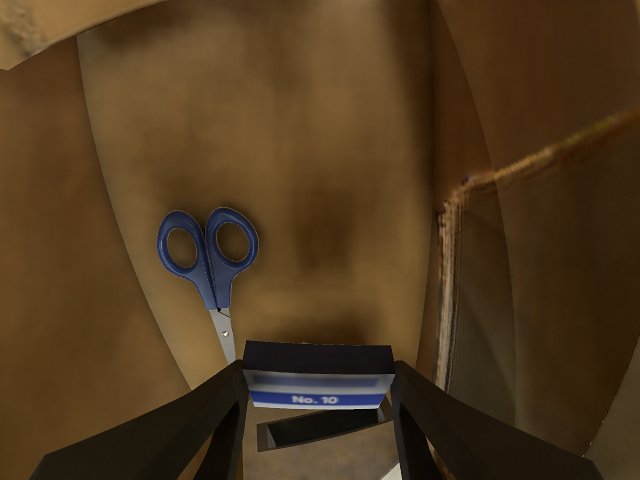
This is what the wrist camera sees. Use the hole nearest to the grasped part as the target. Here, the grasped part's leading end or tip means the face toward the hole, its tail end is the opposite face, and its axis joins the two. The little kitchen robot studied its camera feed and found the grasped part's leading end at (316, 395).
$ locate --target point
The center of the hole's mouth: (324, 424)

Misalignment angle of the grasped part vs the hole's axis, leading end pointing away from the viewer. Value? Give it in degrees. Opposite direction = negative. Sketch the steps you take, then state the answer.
Leading end at (316, 395)
20 mm back along its center line: (318, 369)
If it were straight, that would be at (307, 359)
The difference has a component of 10.0 px toward the viewer
At about 1.76 px/mm, that's 10.0 / 1.76 = 5.7 mm
Its tail end leans asin(5.7 / 20) = 17° that way, so its leading end points away from the viewer
Final answer: 17
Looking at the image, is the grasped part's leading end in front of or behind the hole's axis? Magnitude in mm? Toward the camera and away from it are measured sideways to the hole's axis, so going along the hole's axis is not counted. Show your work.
Leading end at (316, 395), hole at (324, 424)
Gap along the axis ≈ 19.4 mm
Pushed straight in, it lands at (324, 424)
Its miss has a component of 0.0 px toward the viewer
Scale that way ≈ 1.7 px/mm
Offset = 0.0 / 1.7 = 0.0 mm
Final answer: 0.0 mm
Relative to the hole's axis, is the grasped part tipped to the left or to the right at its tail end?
Right
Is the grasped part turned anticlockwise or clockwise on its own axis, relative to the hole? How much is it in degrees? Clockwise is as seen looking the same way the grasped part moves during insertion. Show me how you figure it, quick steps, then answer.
Across its leading end, its midline runs from (255, 393) to (376, 395)
Matched to the hole, that would run from (255, 402) to (374, 386)
So it's rolled about 11° clockwise
Final answer: 11° clockwise
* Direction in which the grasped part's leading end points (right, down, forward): [-0.05, 0.83, 0.56]
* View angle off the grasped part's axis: 29°
